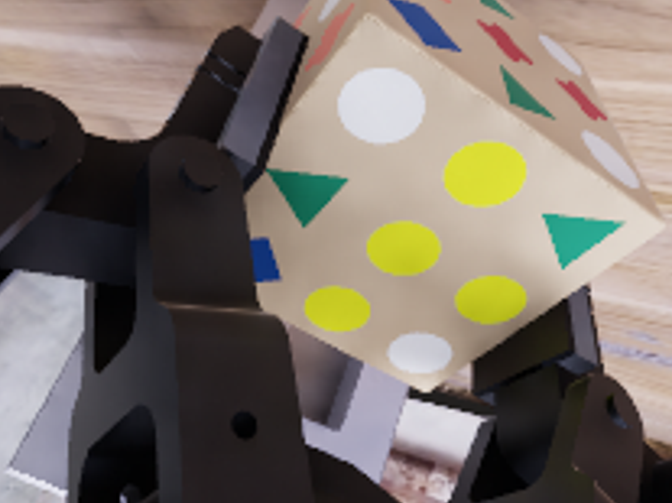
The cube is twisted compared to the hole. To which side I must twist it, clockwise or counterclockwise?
Clockwise
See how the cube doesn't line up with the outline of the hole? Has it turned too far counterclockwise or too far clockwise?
counterclockwise
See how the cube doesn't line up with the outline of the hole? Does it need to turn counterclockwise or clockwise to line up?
clockwise
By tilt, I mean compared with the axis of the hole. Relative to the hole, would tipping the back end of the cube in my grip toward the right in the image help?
No
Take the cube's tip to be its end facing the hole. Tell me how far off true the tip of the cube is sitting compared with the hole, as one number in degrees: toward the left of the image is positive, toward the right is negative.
22°
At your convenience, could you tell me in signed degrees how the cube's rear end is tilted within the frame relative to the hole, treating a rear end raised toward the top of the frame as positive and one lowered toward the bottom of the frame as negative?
+22°
